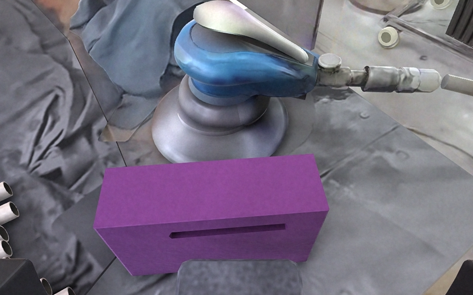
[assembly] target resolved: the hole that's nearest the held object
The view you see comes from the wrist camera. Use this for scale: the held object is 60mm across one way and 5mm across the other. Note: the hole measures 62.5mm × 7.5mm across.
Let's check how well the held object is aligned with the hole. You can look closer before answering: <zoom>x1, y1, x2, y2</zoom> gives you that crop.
<zoom>70, 35, 330, 295</zoom>
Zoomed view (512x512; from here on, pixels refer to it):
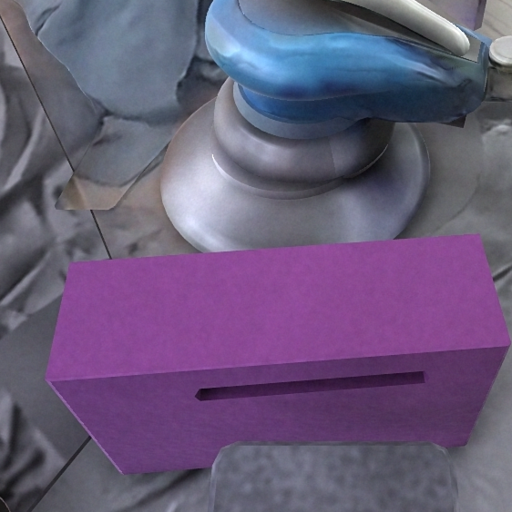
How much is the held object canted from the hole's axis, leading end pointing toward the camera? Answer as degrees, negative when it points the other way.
3.4
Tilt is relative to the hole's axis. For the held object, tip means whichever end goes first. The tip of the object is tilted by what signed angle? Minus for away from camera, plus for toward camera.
+3.4°
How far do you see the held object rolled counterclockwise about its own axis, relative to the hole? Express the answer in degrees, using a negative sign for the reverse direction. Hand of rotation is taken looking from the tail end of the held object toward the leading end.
0.2
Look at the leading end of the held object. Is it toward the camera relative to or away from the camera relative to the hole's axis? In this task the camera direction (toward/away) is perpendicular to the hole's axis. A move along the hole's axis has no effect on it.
away
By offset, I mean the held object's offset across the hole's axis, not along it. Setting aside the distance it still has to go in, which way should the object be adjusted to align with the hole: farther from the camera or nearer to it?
Nearer
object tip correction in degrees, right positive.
-4.9
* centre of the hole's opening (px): x=313, y=386
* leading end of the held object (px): x=333, y=440
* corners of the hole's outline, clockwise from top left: x=191, y=389, x=430, y=370, x=427, y=382, x=196, y=401
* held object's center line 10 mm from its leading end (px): x=333, y=482
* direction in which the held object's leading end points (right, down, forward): [0.00, -0.81, 0.58]
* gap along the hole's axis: 0.0143 m
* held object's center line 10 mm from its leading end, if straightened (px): x=337, y=481
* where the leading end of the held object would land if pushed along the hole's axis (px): x=328, y=387
